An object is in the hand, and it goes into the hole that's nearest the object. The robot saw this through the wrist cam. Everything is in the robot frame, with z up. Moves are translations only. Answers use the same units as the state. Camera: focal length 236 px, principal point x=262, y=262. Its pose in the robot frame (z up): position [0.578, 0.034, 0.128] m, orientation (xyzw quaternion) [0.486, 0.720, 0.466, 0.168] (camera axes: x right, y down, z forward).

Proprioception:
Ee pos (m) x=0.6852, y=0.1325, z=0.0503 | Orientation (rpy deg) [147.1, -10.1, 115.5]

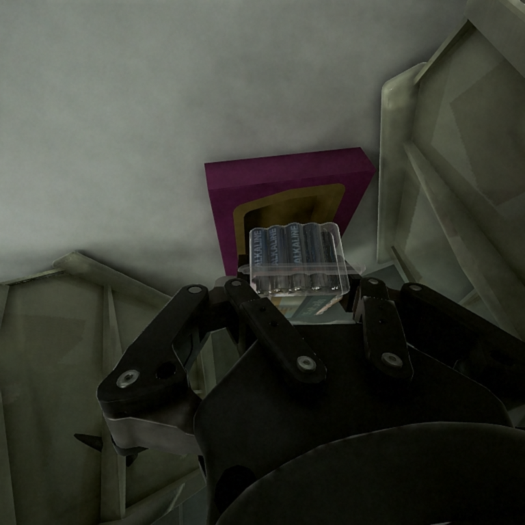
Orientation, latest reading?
[147.1, -10.1, 115.5]

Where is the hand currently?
x=0.6852, y=0.1325, z=0.0503

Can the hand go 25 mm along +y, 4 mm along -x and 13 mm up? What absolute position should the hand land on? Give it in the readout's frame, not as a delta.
x=0.6812, y=0.1575, z=0.0633
